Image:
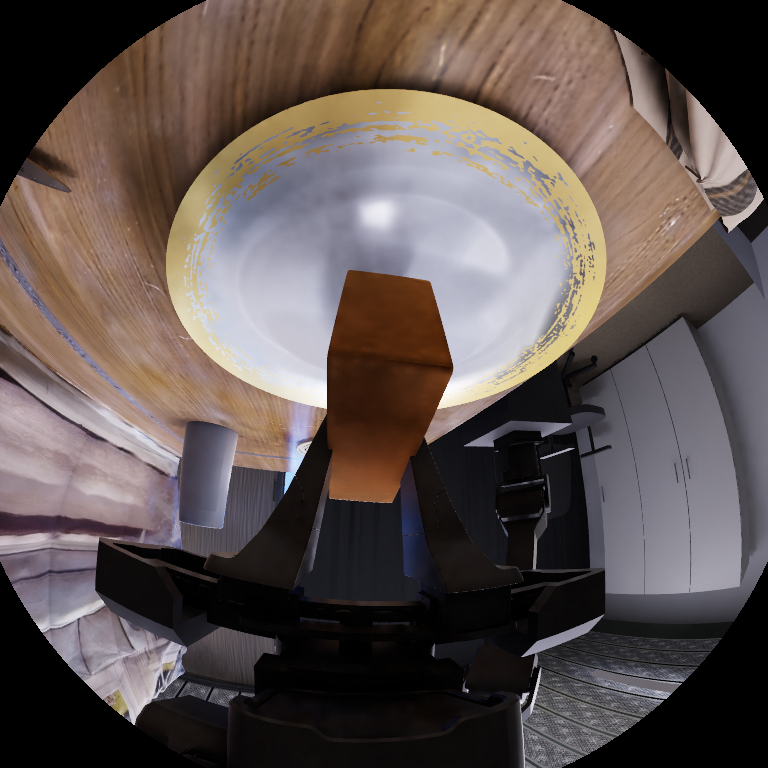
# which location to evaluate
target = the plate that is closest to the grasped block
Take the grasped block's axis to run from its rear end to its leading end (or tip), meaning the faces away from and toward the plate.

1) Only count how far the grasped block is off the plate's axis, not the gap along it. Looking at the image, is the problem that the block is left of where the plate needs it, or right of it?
It's left of it.
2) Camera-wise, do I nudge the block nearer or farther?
farther
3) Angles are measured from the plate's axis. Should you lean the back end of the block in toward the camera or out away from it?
away
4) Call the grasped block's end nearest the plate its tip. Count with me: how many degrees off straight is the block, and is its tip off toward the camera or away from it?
18 degrees, away from the camera.
